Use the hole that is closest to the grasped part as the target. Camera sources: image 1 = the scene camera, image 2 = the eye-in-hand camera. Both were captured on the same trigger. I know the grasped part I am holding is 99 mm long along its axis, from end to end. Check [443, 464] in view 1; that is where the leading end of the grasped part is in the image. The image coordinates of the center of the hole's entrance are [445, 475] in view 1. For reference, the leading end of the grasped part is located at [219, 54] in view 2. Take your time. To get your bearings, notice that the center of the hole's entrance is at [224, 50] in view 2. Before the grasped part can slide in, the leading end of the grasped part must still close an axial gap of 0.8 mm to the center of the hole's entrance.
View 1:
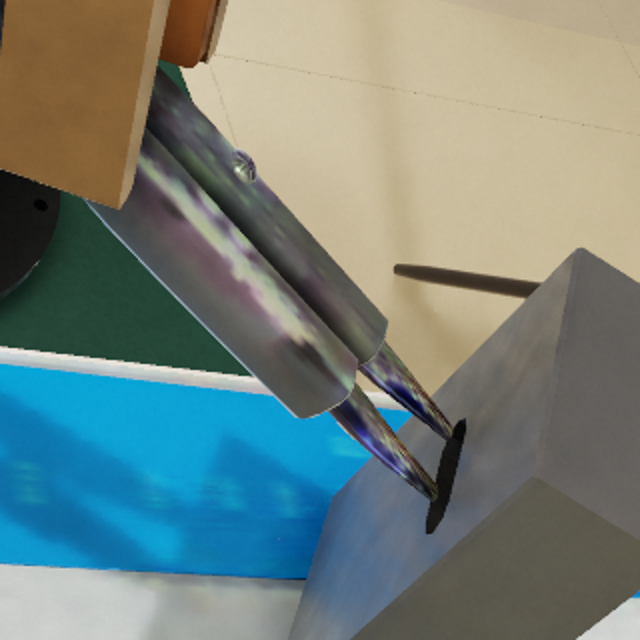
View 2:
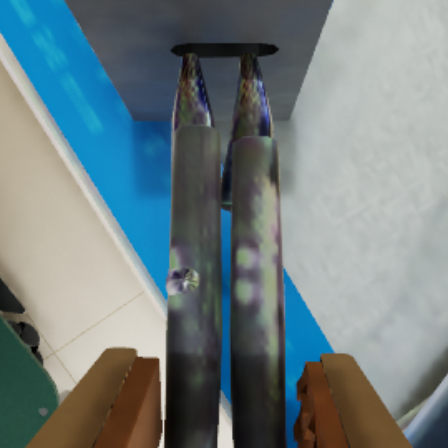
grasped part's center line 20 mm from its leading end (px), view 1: [332, 347]
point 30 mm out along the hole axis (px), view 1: [223, 339]
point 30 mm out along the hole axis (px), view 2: [225, 229]
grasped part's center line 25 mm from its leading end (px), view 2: [219, 187]
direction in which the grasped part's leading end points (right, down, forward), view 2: [-0.01, -0.97, 0.23]
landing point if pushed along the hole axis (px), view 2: [219, 49]
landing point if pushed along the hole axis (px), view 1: [448, 468]
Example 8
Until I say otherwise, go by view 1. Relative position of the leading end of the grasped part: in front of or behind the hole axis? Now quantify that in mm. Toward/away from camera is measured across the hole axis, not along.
0.3 mm behind
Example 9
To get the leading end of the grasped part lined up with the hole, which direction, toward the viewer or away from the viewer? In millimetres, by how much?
0.3 mm toward
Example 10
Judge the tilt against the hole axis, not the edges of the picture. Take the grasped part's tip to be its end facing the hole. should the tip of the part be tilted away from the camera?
no
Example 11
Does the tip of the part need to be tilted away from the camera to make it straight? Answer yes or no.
no
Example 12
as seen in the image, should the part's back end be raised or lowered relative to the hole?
it should be lowered.
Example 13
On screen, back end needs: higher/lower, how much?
Lower, 14°
